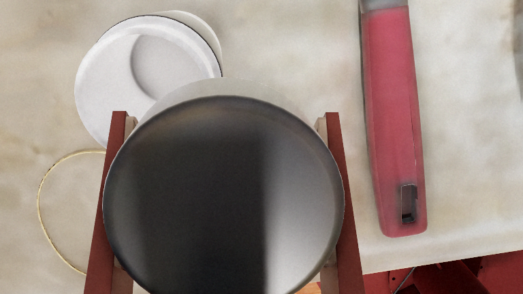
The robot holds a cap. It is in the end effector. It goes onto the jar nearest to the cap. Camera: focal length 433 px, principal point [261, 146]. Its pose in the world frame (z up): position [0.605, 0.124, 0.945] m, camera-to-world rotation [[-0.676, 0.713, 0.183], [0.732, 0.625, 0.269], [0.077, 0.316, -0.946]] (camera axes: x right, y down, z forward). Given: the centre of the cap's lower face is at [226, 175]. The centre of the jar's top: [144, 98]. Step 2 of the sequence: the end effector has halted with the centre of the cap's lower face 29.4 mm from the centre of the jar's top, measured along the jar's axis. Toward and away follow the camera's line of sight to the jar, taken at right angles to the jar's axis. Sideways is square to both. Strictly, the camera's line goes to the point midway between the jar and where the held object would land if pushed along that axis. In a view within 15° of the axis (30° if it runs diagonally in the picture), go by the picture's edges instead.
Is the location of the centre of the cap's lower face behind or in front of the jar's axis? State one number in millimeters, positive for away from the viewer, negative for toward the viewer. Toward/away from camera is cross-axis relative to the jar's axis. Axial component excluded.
4.3

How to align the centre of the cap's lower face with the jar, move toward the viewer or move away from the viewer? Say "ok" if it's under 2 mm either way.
toward

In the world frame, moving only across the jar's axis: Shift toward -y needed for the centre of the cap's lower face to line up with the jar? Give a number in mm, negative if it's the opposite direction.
27.3

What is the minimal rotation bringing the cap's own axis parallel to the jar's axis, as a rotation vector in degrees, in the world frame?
[0, 0, 0]

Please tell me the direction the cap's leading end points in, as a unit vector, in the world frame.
[-0.01, 0.00, -1.00]

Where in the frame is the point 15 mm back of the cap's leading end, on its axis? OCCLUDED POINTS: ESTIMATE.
[226, 201]

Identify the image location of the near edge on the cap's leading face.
[261, 83]

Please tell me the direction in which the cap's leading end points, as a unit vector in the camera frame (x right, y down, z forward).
[-0.08, -0.32, 0.94]

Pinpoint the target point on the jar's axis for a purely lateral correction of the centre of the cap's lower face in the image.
[122, 124]

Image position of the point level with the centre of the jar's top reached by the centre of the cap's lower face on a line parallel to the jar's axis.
[226, 140]
